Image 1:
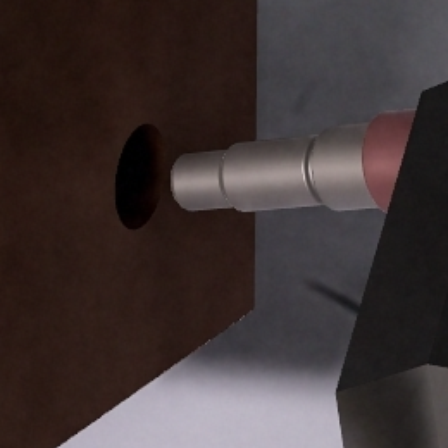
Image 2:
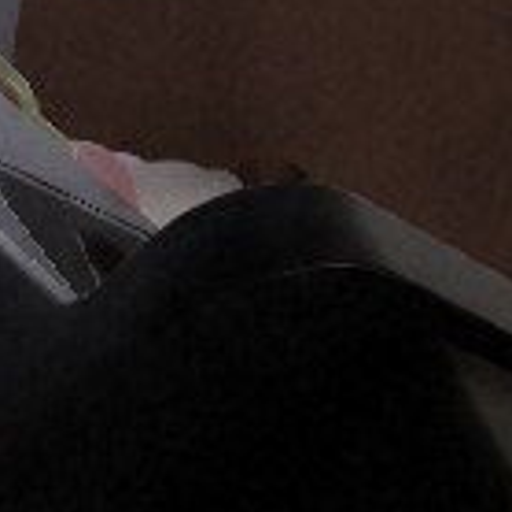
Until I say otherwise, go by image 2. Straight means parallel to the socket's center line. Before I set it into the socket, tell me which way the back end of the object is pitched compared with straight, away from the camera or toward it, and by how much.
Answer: Toward the camera by 11°

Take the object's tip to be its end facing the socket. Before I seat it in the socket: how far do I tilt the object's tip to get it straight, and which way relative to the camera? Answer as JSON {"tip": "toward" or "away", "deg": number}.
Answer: {"tip": "toward", "deg": 11}

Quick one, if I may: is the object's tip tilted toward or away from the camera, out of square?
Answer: Away

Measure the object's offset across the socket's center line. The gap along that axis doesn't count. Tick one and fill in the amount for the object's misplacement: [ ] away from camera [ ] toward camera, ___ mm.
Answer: Away from camera, 3 mm

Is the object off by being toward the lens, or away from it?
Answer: Away from the lens, 3 mm.

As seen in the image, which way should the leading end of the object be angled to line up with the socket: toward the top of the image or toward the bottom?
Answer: bottom

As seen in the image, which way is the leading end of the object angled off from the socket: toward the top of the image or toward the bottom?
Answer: top

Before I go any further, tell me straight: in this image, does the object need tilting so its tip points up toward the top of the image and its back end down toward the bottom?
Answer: No
